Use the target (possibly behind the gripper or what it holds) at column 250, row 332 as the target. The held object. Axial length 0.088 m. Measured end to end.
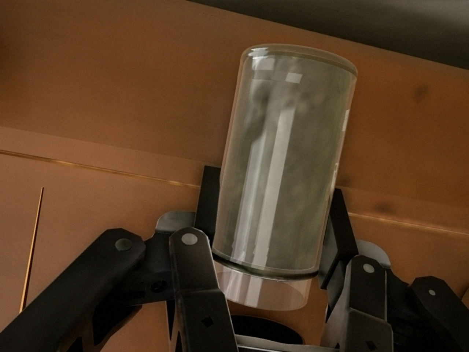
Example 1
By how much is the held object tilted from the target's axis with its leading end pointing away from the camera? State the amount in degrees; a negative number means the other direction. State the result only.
5

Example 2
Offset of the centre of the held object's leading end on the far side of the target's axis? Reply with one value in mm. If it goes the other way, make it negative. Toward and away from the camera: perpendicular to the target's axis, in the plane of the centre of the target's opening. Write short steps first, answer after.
Leading end at (255, 288), target at (250, 332)
Gap along the axis ≈ 19.5 mm
Pushed straight in, it lands at (250, 338)
Its miss has a component of 6.1 px towards the camera
Scale that way ≈ 0.92 px/mm
Offset = 6.1 / 0.92 = 6.6 mm
So: -6.6

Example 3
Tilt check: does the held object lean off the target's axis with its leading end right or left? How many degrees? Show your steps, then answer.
Leading end at (255, 288)
50 mm back along its center line: (280, 161)
If it were straight, that would be at (270, 160)
The difference has a component of 9.8 px right
At about 2.61 px/mm, that's 9.8 / 2.61 = 3.8 mm
Its back end leans asin(3.8 / 50) = 4° that way, so its leading end points left
So: Left, 4°

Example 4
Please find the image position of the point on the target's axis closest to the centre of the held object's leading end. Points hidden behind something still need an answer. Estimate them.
(255, 284)
